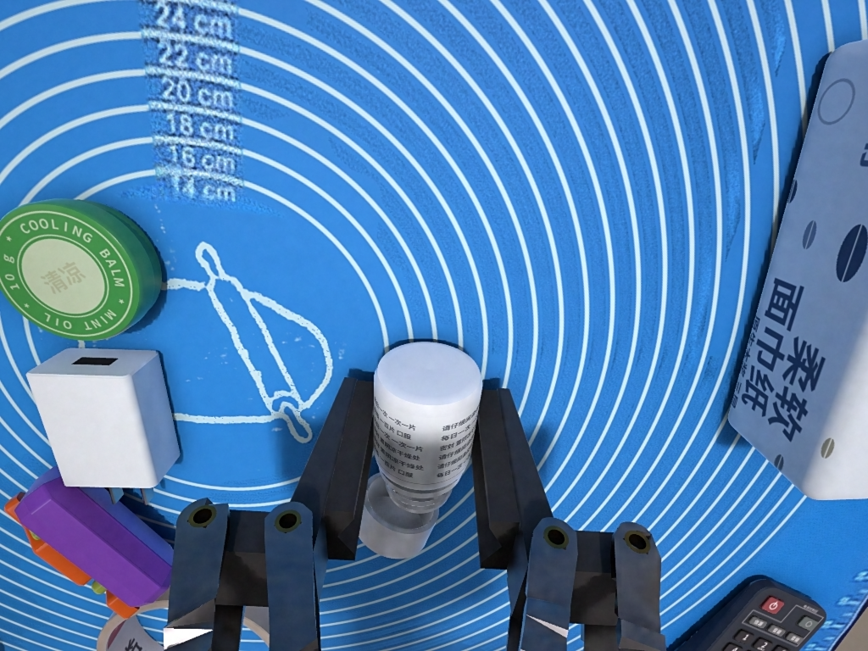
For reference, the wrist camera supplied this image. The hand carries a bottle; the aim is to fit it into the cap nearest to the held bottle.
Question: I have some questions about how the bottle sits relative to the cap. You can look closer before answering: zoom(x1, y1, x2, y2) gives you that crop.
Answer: zoom(320, 330, 580, 590)
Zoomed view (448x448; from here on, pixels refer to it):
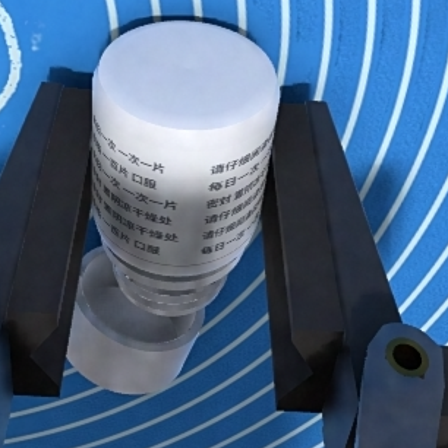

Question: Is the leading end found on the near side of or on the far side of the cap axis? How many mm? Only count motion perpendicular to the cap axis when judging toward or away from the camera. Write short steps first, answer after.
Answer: Leading end at (170, 269), cap at (140, 292)
Gap along the axis ≈ 6.7 mm
Pushed straight in, it lands at (160, 290)
Its miss has a component of 9.8 px to the far side
Scale that way ≈ 3.07 px/mm
Offset = 9.8 / 3.07 = 3.2 mm
Final answer: 3.2 mm to the far side

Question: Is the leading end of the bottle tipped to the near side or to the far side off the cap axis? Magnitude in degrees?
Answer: 13° to the far side
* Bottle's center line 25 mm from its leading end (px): (177, 192)
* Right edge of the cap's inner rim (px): (195, 317)
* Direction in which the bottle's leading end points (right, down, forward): [-0.08, 0.85, 0.52]
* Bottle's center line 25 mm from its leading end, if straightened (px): (206, 185)
